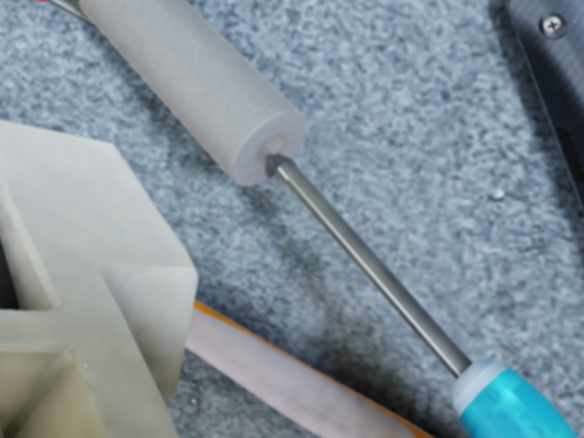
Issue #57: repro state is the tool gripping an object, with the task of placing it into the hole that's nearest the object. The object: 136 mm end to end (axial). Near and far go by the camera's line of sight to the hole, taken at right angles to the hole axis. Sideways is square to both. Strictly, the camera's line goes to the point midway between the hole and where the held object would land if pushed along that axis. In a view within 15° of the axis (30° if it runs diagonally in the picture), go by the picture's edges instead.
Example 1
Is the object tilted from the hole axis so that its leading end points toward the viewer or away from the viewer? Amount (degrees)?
3° toward

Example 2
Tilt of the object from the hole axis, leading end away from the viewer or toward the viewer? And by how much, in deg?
3° toward

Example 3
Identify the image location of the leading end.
[275, 156]

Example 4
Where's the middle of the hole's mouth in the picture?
[270, 149]

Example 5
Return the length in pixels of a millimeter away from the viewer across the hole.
2.4

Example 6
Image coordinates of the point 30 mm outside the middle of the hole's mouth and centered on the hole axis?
[374, 258]

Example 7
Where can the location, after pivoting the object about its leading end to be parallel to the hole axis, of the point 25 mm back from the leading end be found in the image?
[361, 247]
